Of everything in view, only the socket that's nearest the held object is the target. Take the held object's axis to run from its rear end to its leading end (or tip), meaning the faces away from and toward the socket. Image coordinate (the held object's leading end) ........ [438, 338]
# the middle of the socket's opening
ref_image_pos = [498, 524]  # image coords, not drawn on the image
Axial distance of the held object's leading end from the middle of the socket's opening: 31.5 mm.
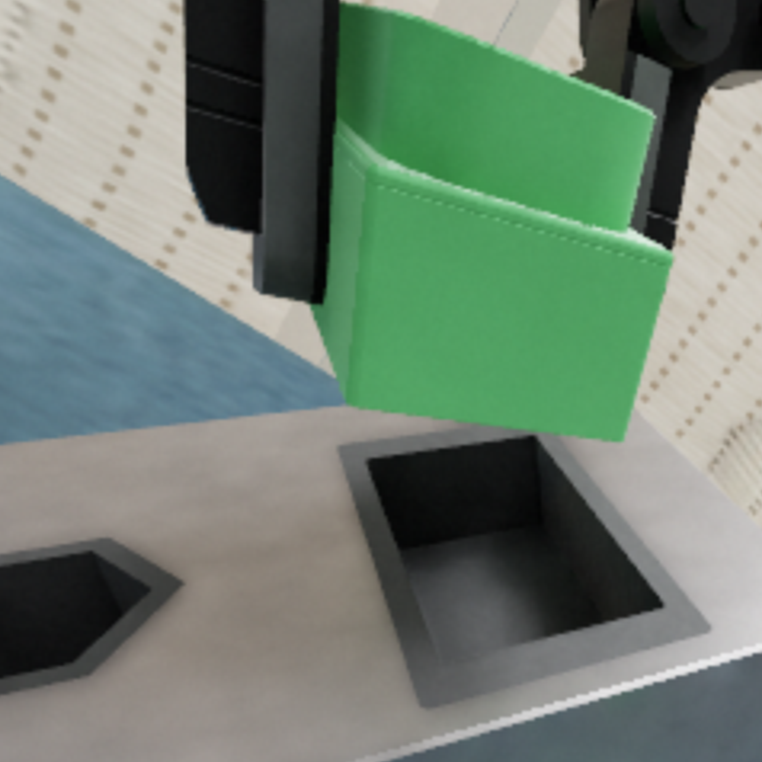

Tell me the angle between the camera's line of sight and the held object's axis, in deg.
75°
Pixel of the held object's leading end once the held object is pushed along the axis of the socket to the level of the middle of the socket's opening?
[466, 530]
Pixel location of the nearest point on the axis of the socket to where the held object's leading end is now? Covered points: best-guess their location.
[475, 335]
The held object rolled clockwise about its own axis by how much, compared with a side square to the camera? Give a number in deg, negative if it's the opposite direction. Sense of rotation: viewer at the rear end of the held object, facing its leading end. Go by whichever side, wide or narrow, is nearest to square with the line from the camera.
-14
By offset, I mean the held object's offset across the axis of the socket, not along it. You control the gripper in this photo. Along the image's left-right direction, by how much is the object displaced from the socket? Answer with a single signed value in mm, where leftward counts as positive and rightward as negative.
+5 mm
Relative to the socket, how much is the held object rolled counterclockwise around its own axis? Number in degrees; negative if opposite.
0
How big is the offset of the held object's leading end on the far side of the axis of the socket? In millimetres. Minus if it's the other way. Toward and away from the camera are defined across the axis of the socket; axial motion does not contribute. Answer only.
-1
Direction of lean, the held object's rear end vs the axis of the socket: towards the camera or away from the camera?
away
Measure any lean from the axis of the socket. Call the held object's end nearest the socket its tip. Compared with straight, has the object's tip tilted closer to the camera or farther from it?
Closer to the camera.
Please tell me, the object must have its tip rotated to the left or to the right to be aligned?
To the right.
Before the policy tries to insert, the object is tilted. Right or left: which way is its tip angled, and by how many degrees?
Left, 16 degrees
